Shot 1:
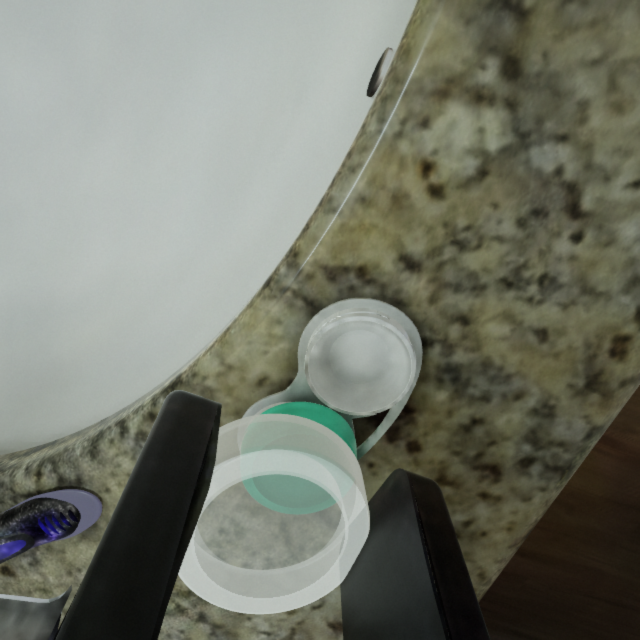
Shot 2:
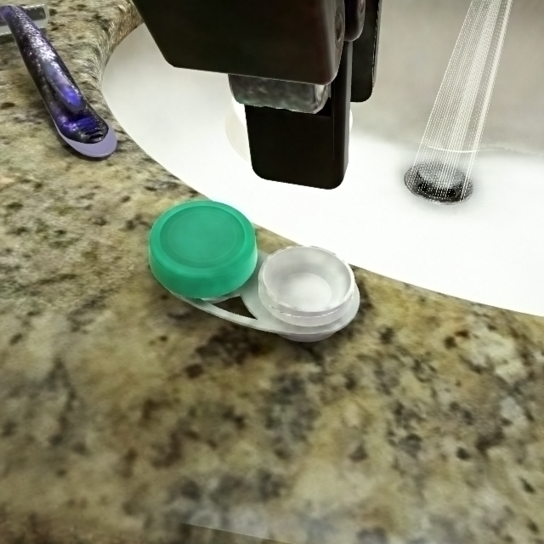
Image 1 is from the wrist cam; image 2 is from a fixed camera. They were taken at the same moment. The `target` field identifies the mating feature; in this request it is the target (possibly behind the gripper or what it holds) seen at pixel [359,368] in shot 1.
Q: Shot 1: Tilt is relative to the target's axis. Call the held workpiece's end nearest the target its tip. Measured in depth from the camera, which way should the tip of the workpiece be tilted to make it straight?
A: Toward the camera

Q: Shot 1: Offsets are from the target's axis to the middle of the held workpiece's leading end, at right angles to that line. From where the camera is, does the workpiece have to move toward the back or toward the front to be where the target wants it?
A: front

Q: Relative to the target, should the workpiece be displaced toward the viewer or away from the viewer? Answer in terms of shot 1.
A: Toward the viewer

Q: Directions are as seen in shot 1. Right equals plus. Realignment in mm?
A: 14.9 mm

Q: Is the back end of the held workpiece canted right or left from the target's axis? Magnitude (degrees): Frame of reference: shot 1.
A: Right, 11 degrees

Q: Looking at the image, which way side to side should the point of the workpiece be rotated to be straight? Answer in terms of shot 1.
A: Right
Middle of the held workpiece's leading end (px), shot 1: [270, 498]
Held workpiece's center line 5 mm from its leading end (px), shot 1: [271, 519]
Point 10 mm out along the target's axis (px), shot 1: [360, 389]
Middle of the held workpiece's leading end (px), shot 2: [286, 132]
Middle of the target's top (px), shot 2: [307, 276]
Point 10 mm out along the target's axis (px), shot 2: [310, 249]
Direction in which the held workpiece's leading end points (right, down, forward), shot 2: [-0.17, 0.57, 0.80]
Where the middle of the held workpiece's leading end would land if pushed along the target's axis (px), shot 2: [277, 241]
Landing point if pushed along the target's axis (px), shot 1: [296, 387]

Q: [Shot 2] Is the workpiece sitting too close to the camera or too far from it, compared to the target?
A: Too far
